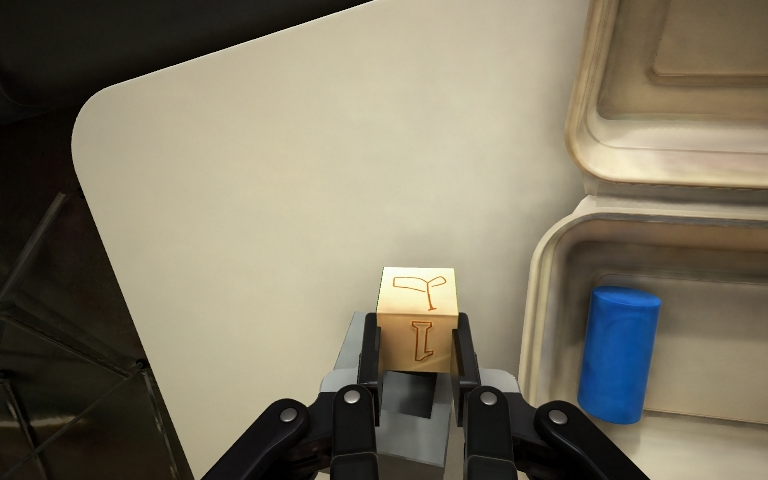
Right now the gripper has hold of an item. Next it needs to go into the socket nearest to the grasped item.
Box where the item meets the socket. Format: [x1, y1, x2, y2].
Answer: [290, 250, 520, 480]
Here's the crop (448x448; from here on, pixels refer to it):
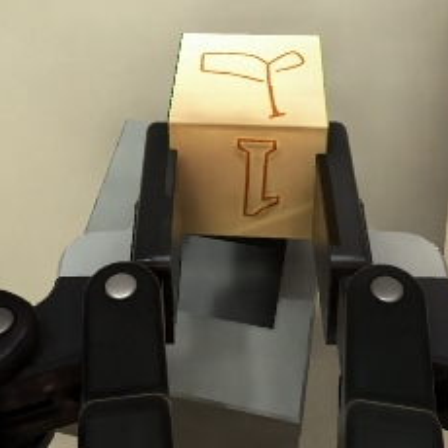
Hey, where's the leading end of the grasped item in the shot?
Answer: (249, 185)
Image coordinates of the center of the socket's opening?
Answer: (216, 254)
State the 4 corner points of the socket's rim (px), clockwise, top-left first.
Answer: (168, 189), (292, 209), (273, 329), (134, 302)
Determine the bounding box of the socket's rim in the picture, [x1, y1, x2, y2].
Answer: [134, 189, 292, 329]
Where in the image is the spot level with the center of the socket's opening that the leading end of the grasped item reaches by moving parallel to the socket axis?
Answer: (249, 242)
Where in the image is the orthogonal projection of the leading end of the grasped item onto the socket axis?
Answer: (214, 197)
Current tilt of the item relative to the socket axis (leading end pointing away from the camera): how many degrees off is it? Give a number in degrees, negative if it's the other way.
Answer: -9
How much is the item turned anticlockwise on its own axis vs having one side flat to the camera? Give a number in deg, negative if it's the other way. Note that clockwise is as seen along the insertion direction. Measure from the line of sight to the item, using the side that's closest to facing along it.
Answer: -2
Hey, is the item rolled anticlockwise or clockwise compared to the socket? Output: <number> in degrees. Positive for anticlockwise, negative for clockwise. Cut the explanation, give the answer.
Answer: 8
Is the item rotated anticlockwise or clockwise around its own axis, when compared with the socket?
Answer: Anticlockwise
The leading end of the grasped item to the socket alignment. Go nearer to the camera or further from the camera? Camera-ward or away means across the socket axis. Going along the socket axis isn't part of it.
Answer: Nearer
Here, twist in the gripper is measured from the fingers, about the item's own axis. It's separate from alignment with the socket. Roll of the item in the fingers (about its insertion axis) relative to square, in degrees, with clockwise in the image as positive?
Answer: 3°
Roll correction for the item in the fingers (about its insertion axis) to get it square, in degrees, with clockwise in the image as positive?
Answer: -3°
